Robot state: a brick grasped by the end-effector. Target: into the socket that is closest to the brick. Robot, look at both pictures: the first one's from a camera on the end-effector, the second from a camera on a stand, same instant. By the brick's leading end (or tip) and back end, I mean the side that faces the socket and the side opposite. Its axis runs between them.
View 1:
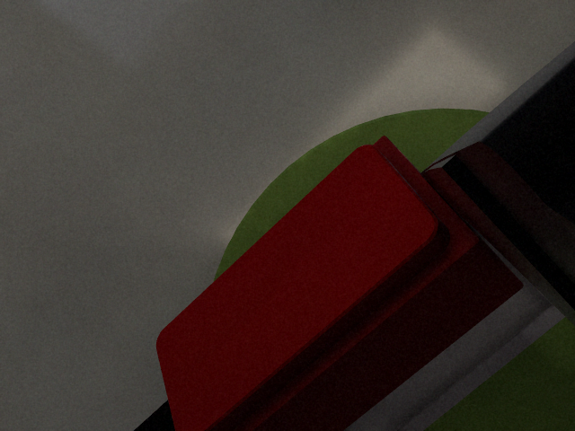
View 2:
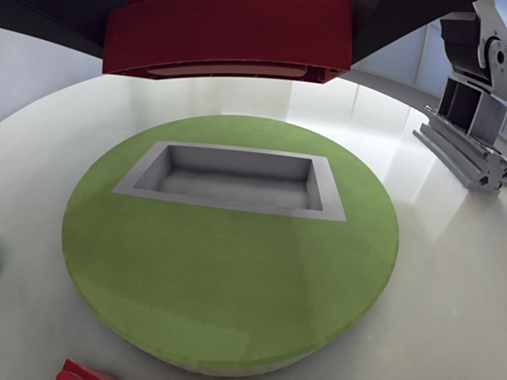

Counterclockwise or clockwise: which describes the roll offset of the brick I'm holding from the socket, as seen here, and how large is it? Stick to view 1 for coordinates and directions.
Clockwise, 1.8°.

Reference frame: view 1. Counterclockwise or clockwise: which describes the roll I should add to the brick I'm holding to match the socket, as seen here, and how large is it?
Counterclockwise, 1.8°.

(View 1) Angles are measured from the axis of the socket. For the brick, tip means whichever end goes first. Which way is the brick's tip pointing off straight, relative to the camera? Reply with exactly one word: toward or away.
toward

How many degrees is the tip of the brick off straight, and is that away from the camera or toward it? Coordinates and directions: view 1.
14.9°, toward the camera

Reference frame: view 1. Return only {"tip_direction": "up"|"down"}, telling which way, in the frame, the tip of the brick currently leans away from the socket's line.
{"tip_direction": "down"}

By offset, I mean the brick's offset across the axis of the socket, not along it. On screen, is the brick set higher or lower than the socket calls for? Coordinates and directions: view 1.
lower

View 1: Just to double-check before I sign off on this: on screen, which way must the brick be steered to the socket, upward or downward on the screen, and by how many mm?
Upward, 3.0 mm

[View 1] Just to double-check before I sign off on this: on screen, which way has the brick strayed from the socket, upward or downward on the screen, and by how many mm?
Downward, 3.0 mm
